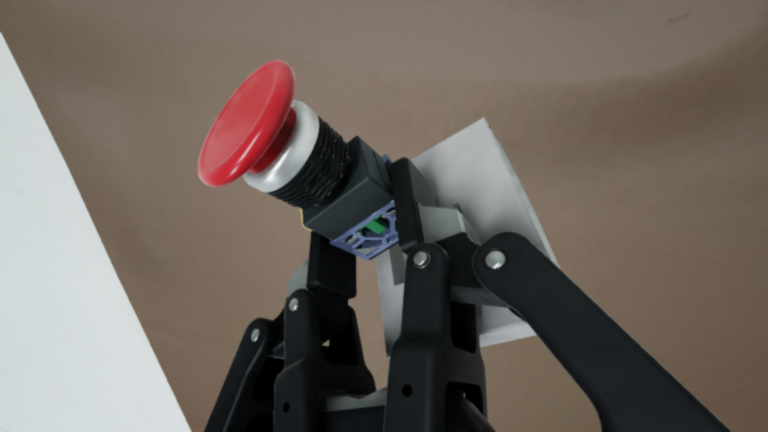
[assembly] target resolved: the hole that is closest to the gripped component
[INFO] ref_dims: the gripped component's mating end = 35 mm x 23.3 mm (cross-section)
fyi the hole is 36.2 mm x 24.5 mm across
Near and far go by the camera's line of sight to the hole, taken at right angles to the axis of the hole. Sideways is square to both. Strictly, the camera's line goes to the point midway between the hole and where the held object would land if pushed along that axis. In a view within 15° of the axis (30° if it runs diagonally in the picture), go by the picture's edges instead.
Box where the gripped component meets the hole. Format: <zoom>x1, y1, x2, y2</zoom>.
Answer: <zoom>160, 50, 500, 390</zoom>
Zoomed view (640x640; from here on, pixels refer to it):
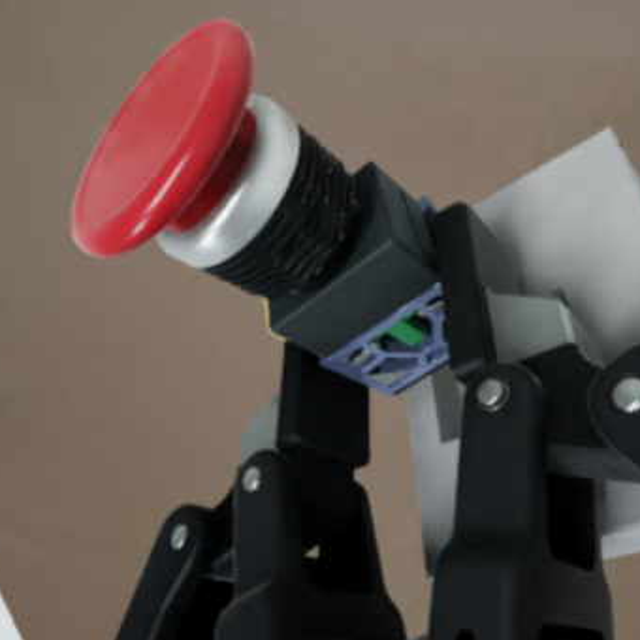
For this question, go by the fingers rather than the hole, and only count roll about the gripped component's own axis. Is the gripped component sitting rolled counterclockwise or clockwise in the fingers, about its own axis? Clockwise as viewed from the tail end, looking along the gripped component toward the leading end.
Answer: Counterclockwise
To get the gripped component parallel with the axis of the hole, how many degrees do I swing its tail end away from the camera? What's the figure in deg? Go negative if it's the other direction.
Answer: 0
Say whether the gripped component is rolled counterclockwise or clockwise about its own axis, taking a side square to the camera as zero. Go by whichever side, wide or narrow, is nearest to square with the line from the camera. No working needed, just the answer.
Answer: Clockwise
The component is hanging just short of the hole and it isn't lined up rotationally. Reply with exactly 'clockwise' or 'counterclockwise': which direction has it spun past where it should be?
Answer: counterclockwise
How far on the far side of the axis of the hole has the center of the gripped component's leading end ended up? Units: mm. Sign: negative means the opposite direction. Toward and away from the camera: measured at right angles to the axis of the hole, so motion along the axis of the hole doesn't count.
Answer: +19.9
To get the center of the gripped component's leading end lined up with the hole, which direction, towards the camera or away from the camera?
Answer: Towards
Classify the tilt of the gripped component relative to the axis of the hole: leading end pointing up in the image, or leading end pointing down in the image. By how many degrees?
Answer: 0 degrees
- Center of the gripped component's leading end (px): (441, 325)
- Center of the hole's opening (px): (501, 366)
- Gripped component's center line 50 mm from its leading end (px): (284, 219)
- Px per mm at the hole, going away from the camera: 3.8
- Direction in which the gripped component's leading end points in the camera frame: [0.59, 0.39, 0.71]
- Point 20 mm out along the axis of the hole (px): (450, 333)
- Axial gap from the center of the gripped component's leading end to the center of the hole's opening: 1.4 mm
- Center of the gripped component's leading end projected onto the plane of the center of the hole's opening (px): (444, 327)
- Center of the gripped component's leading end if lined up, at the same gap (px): (498, 364)
